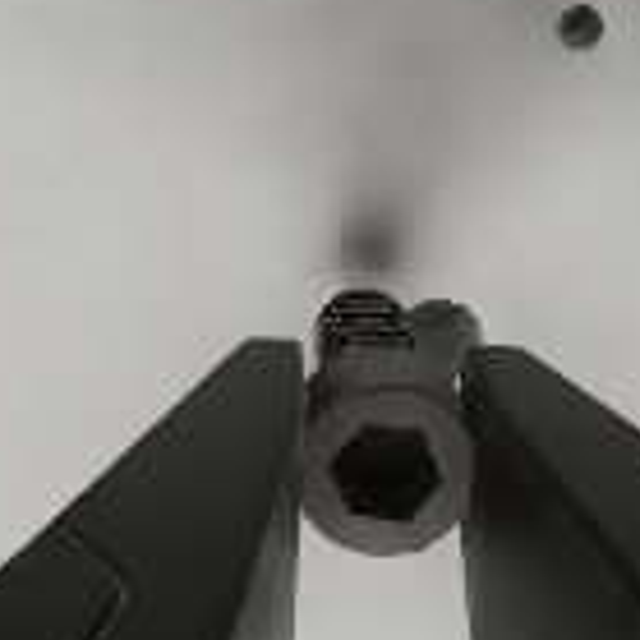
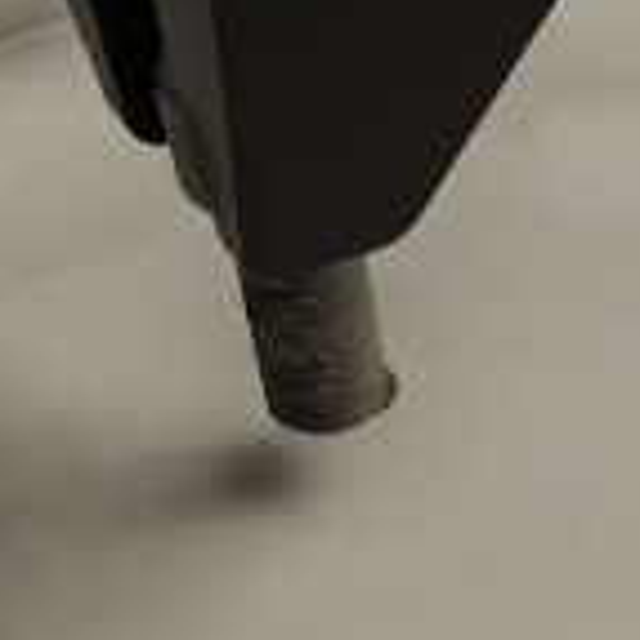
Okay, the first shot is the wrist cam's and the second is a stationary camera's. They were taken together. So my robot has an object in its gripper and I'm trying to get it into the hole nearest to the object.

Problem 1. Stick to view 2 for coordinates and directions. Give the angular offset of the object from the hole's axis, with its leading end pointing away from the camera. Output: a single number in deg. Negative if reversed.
8

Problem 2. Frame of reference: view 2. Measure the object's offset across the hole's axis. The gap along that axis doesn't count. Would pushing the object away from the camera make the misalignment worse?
No

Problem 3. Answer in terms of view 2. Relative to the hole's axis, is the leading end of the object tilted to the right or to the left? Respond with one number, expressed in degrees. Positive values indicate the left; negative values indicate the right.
-10

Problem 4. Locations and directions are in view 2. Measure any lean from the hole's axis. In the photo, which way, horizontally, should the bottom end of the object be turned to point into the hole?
Left

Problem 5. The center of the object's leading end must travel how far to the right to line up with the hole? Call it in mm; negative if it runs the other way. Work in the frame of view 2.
0
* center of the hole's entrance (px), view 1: [435, 344]
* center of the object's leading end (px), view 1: [361, 331]
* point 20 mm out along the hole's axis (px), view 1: [469, 481]
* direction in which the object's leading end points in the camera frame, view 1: [-0.02, -0.22, 0.98]
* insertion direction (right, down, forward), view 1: [-0.06, -0.42, 0.90]
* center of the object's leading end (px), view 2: [327, 396]
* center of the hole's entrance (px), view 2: [333, 384]
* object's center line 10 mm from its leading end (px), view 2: [305, 285]
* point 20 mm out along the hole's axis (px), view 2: [343, 138]
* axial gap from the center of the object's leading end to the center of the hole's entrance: 5 mm
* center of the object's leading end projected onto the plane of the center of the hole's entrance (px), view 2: [324, 460]
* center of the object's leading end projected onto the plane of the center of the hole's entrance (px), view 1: [355, 299]
